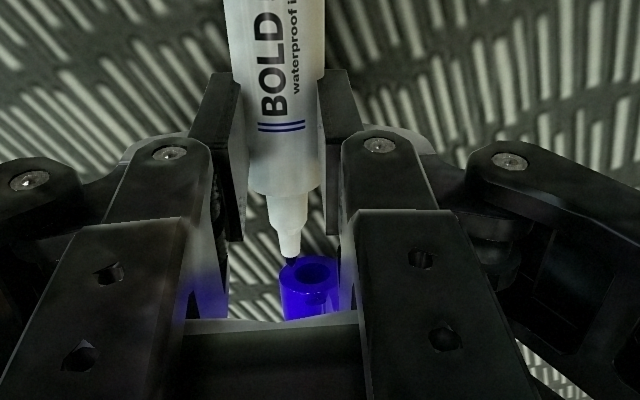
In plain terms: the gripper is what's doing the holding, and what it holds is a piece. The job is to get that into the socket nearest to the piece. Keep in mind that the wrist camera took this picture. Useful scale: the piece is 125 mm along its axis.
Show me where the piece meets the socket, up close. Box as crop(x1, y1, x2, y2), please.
crop(230, 200, 350, 320)
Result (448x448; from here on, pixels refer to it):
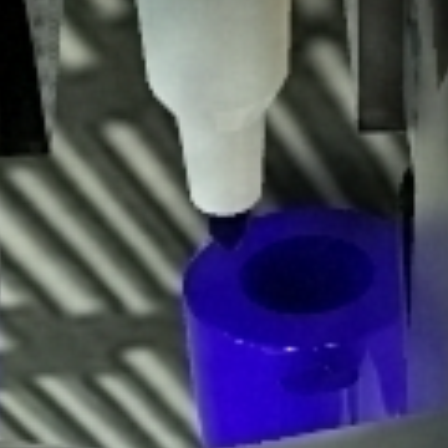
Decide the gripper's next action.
Move the piece 6.8 mm to the right. Then slide it straight in.
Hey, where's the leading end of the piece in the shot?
(229, 250)
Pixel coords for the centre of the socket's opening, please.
(306, 275)
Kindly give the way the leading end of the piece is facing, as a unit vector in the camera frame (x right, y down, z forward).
[0.00, 0.73, 0.68]
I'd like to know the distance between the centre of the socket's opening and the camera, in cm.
15.5 cm
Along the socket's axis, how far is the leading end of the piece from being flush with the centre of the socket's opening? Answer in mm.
5.0 mm
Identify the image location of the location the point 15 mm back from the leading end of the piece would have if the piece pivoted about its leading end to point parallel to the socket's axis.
(223, 136)
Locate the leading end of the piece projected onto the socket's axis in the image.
(306, 241)
